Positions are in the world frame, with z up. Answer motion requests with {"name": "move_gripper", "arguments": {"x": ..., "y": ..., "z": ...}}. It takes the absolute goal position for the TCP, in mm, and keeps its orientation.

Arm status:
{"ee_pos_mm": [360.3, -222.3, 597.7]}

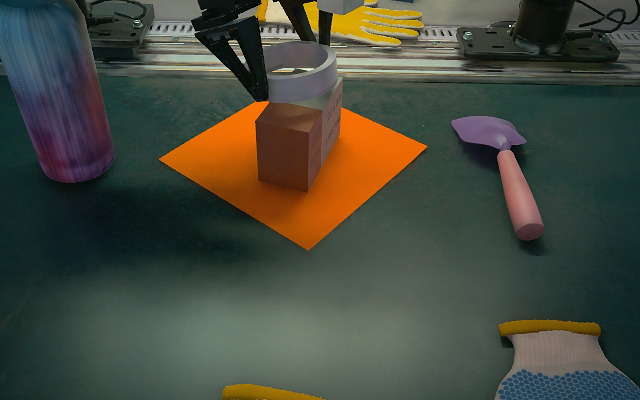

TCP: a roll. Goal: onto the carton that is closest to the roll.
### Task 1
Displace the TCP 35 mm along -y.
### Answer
{"name": "move_gripper", "arguments": {"x": 360.3, "y": -257.3, "z": 597.7}}
